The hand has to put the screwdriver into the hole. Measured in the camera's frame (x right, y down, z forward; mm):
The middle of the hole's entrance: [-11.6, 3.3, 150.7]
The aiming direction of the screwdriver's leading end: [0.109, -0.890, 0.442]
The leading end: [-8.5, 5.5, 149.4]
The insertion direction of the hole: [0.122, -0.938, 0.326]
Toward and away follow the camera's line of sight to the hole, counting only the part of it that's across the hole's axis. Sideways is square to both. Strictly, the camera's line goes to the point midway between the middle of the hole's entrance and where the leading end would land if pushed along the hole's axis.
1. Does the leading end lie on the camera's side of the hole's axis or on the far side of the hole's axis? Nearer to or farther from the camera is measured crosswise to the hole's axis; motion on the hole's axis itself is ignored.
camera's side
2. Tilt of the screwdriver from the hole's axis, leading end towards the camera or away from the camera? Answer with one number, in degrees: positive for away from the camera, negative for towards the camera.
7
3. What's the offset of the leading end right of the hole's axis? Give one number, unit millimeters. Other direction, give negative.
3.4
